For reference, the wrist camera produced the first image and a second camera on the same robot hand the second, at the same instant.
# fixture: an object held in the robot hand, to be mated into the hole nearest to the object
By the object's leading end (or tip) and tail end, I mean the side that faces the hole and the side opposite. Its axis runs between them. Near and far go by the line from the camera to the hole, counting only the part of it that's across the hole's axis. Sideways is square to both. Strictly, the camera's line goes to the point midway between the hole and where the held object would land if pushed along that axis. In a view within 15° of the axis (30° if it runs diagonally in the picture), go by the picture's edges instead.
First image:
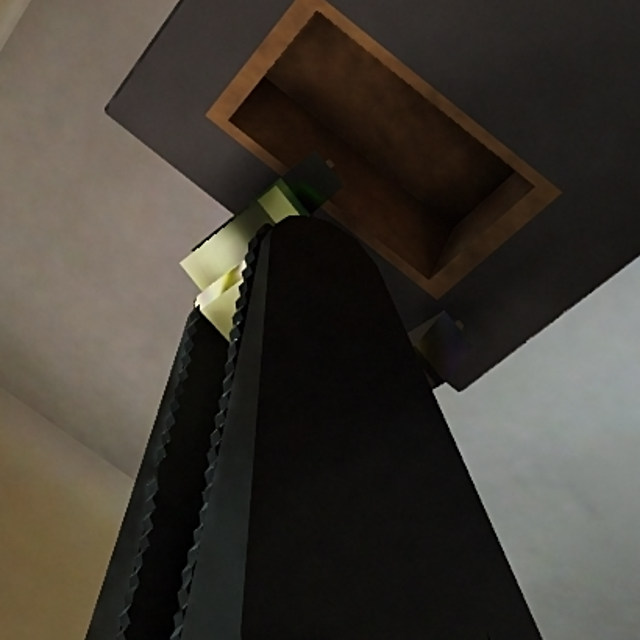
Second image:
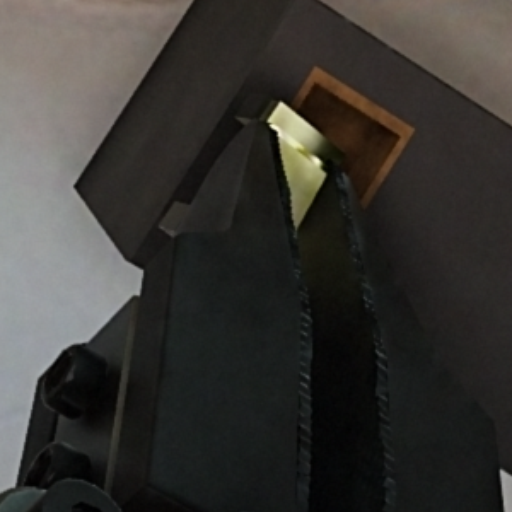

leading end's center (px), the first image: (357, 269)
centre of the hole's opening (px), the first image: (375, 152)
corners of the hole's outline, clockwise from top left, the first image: (316, 10), (535, 186), (429, 280), (227, 120)
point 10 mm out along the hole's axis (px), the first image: (322, 242)
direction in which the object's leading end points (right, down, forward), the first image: [0.51, -0.39, 0.77]
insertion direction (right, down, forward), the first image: [0.36, -0.53, 0.76]
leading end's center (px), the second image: (236, 186)
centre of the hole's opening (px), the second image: (313, 181)
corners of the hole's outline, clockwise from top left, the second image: (315, 82), (401, 136), (312, 278), (223, 226)
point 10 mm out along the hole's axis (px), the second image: (345, 207)
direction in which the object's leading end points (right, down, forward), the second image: [-0.42, 0.00, 0.91]
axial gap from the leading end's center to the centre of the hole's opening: 1.6 mm
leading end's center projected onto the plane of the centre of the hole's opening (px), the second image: (231, 182)
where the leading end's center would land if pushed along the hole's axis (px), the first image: (365, 255)

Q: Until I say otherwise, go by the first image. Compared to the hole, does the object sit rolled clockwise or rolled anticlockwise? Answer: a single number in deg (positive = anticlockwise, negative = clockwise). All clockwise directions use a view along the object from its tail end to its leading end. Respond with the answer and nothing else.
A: -6.9

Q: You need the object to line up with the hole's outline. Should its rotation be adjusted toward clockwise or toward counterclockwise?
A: It should be adjusted toward counterclockwise.

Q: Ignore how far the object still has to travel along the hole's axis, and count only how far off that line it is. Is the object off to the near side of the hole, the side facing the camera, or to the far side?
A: far

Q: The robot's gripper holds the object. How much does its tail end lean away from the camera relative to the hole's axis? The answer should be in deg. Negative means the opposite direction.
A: -2.9

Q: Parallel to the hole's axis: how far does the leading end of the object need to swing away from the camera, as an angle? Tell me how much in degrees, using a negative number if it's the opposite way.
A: -2.9

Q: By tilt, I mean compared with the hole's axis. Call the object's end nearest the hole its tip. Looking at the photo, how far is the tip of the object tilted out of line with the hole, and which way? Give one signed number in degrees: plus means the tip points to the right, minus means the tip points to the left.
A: 11.0°

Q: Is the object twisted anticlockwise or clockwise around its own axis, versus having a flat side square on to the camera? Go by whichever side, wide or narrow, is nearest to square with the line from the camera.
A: clockwise
